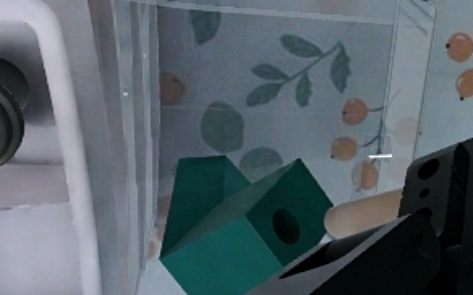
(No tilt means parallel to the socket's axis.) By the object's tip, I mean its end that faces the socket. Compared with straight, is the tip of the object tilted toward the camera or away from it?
The tip is tilted 7.3° away from the camera.

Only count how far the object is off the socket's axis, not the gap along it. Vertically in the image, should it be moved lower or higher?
Higher

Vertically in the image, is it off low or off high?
Low

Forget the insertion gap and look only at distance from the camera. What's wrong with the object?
Too far from the camera.

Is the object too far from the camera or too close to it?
Too far from the camera, by 1.9 mm.

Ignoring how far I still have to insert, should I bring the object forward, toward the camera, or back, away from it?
I should bring it forward.

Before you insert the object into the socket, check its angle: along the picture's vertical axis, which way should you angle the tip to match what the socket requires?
Down

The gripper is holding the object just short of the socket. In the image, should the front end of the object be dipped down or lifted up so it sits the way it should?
down

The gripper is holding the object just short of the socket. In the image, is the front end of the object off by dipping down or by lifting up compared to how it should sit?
up
